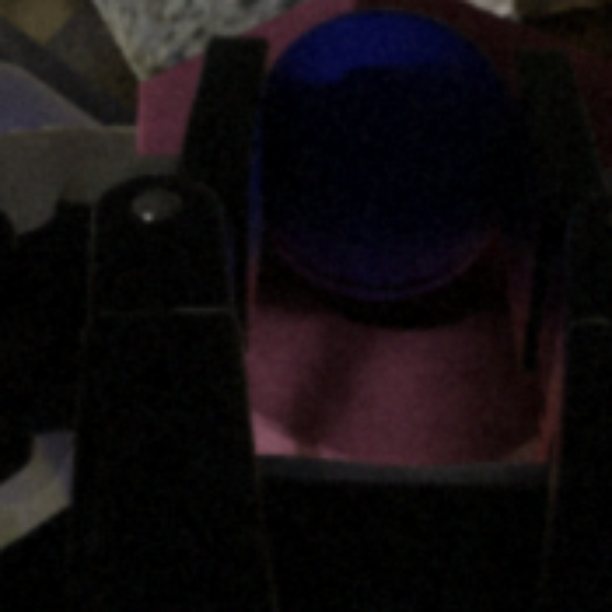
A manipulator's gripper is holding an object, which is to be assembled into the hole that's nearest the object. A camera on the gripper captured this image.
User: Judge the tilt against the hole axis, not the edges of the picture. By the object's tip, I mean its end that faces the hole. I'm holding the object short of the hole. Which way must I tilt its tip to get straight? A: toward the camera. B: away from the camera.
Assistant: A
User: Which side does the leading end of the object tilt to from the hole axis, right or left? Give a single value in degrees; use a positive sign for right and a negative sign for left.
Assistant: +1
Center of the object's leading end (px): (378, 186)
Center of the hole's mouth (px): (404, 205)
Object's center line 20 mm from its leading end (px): (387, 107)
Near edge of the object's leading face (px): (355, 299)
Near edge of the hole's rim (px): (379, 328)
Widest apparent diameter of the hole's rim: 270 px
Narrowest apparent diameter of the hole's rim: 238 px
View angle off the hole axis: 28°
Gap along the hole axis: 4.7 mm
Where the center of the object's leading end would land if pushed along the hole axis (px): (375, 203)
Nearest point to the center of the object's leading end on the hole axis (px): (407, 187)
